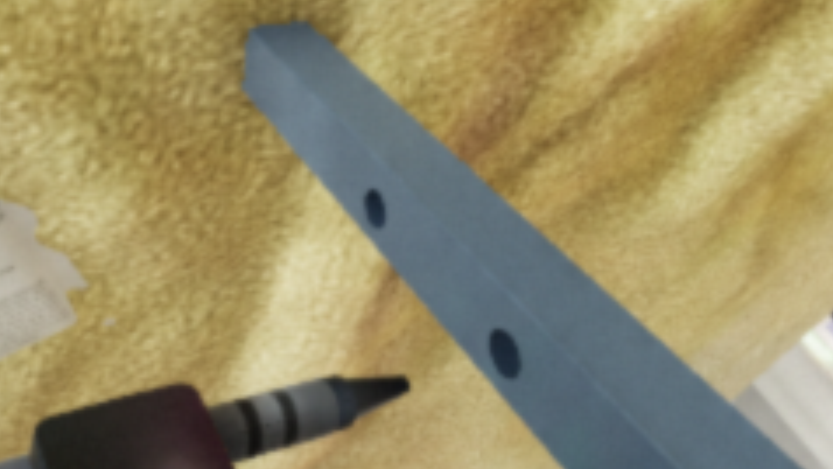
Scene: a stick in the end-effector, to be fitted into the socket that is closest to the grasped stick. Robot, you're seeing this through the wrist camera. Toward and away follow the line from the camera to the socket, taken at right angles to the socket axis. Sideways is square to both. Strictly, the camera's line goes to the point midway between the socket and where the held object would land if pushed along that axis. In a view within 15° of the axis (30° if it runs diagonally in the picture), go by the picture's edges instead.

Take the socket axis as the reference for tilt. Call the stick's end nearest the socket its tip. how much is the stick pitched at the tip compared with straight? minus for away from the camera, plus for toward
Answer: -8°
